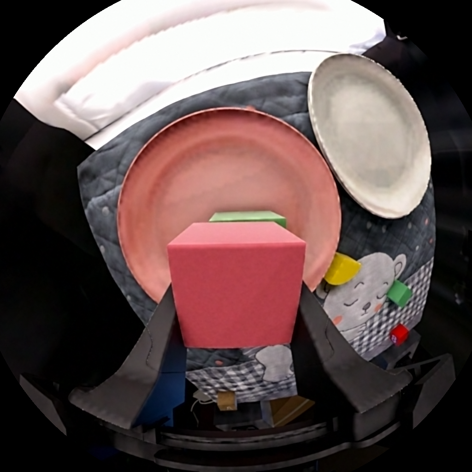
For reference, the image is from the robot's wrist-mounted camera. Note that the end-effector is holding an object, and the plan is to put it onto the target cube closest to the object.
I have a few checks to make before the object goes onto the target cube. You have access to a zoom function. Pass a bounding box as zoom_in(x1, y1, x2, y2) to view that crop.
zoom_in(140, 190, 330, 380)
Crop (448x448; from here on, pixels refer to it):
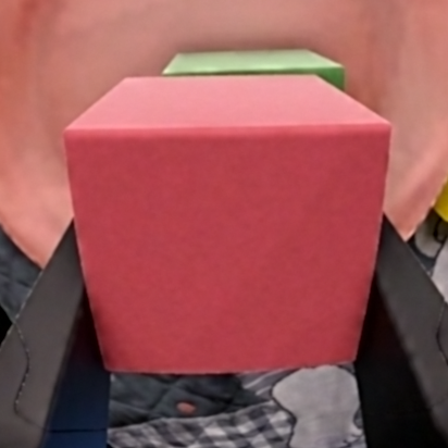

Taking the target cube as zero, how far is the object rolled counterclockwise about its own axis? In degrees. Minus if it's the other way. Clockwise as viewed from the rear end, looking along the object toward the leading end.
-1.5

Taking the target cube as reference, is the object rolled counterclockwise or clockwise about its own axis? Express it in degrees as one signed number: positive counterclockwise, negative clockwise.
-1.5

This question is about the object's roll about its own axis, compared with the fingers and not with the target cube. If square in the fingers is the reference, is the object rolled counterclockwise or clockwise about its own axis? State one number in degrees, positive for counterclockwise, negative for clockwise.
-1.1

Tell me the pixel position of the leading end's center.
(222, 167)

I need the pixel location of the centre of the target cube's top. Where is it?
(257, 158)

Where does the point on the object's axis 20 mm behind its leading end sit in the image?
(224, 198)

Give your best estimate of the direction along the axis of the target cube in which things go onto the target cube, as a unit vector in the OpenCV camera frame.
[-0.03, -0.23, 0.97]

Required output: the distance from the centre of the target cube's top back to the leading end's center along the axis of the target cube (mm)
3.2

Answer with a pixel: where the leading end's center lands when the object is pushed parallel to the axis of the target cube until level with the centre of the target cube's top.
(221, 163)

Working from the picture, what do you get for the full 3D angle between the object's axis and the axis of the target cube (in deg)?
0.6
